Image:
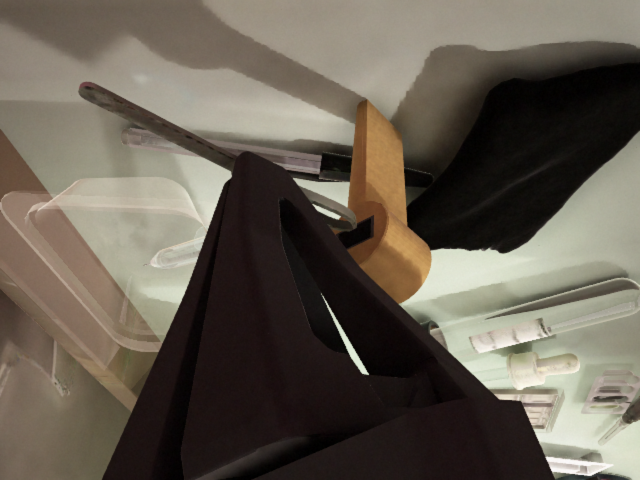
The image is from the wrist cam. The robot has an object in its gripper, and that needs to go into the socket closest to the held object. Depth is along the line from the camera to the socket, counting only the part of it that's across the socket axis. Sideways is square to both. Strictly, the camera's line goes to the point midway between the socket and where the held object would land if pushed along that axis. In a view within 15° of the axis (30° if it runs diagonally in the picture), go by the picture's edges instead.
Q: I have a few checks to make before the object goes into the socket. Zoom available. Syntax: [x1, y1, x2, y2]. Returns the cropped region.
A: [300, 170, 420, 290]
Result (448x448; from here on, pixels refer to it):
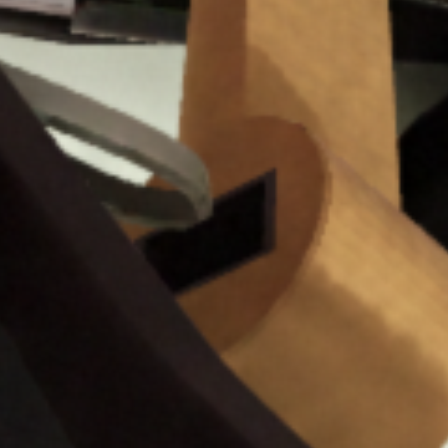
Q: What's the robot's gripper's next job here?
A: Tilt the object's rear end 9° up in the image and 10° farther from the camera, pivoting on its leading end. Turn it 2° counterclockwise, as seen from its rear end. Shift the object 2.2 mm down in the image and 2.5 mm farther from the camera. Then guide it straight in.
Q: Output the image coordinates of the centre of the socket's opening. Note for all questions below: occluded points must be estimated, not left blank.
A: (201, 244)
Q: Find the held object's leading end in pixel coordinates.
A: (196, 206)
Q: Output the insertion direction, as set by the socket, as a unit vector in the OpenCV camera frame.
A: [0.67, 0.50, 0.54]
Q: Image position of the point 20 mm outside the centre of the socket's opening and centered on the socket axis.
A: (34, 112)
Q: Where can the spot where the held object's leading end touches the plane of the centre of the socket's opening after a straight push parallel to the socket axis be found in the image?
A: (232, 235)
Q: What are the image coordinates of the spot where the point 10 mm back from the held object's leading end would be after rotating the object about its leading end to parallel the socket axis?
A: (113, 139)
